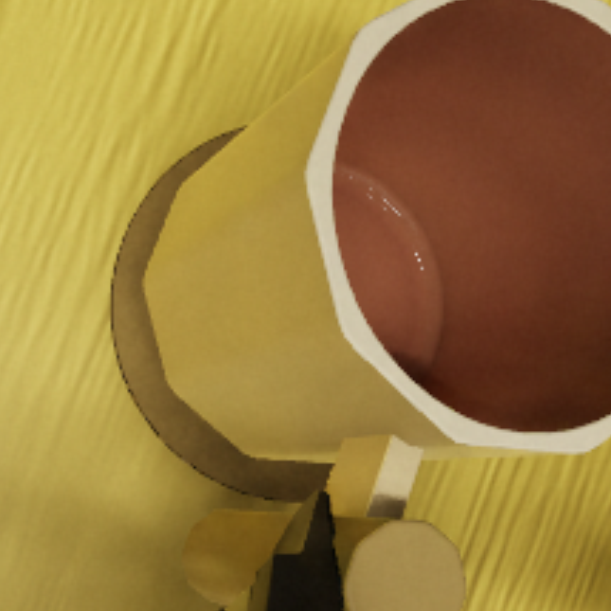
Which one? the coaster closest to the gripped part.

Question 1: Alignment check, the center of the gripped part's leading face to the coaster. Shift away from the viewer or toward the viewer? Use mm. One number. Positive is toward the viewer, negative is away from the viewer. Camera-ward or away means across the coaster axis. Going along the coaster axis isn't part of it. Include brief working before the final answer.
Leading end at (304, 302), coaster at (303, 312)
Gap along the axis ≈ 15.3 mm
Pushed straight on, it lands at (289, 307)
Its miss has a component of 12.0 px toward the viewer
Scale that way ≈ 3.63 px/mm
Offset = 12.0 / 3.63 = 3.3 mm
Answer: -3.3
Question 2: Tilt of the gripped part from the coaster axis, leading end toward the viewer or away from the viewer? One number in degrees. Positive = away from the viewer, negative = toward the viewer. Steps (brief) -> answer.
If it were straight, the gripped part would be seen about 16° from end-on
It's seen about 24° from end-on
Its rear end leans 24 - 16 = 8° away from the viewer, so its leading end points toward the viewer
Answer: -8
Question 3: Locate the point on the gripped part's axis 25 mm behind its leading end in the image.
(345, 287)
